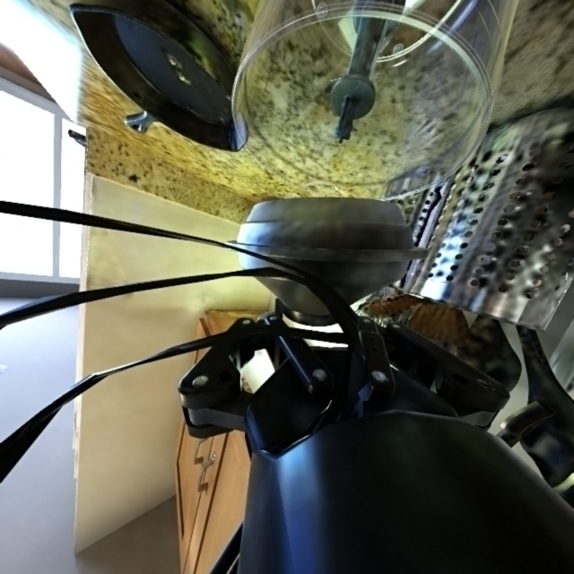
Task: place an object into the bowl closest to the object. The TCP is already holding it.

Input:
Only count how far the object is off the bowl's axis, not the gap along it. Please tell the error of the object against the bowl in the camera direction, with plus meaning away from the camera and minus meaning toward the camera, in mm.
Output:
+12 mm

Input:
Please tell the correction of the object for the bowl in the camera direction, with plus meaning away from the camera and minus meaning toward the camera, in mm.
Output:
-12 mm

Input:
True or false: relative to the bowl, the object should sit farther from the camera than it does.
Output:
False

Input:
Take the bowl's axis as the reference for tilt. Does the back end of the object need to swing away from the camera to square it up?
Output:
No

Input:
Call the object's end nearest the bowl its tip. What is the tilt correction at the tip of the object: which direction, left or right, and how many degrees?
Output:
Right, 12°

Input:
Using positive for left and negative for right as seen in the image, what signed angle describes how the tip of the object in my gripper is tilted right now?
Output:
12°

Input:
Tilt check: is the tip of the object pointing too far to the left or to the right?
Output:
left
